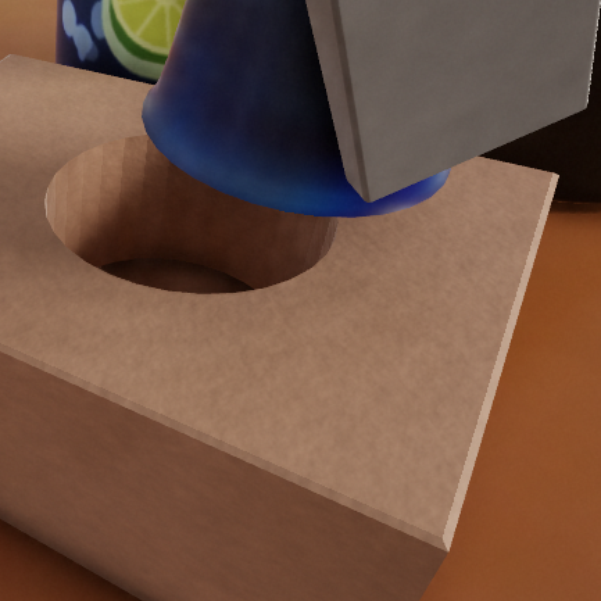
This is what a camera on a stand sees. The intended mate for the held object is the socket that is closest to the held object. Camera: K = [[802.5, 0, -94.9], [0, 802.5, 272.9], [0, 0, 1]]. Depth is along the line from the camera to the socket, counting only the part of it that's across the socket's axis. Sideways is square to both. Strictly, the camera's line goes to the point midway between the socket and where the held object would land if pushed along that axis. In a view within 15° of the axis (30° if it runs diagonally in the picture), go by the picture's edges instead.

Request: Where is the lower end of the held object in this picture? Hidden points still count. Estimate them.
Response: (289, 127)

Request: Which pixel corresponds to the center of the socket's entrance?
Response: (184, 203)

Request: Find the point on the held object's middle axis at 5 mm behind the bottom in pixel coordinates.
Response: (300, 96)

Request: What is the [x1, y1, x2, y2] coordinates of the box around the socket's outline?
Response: [45, 134, 337, 293]

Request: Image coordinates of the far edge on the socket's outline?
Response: (202, 134)

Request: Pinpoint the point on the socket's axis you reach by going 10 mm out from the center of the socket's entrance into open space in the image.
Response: (192, 151)

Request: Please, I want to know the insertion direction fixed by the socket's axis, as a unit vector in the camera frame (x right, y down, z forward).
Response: [0.09, 0.77, 0.63]

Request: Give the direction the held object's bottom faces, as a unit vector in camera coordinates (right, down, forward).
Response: [0.01, 0.74, 0.68]

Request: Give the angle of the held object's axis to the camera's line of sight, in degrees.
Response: 61°

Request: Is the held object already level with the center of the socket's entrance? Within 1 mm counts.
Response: No

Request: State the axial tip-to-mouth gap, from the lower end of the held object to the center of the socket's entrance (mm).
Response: 17.6 mm

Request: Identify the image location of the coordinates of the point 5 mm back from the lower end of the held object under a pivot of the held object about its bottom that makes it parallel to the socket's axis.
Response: (296, 95)

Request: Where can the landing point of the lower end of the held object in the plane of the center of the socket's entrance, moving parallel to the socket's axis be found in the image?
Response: (266, 225)

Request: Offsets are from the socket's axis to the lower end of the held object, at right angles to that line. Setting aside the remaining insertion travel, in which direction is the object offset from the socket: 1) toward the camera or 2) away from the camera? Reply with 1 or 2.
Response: 1

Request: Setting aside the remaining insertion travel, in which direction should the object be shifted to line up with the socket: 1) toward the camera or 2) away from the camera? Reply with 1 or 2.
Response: 2

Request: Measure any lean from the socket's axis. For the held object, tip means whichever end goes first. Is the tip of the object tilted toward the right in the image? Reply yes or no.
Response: no

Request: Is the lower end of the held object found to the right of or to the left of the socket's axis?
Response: Right

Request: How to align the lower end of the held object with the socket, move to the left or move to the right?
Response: Left

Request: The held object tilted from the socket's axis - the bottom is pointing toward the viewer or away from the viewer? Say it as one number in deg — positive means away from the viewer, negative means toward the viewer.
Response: +1

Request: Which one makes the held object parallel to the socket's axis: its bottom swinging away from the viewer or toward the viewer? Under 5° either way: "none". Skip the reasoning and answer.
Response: none

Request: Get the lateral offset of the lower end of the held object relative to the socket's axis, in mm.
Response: 13.2 mm
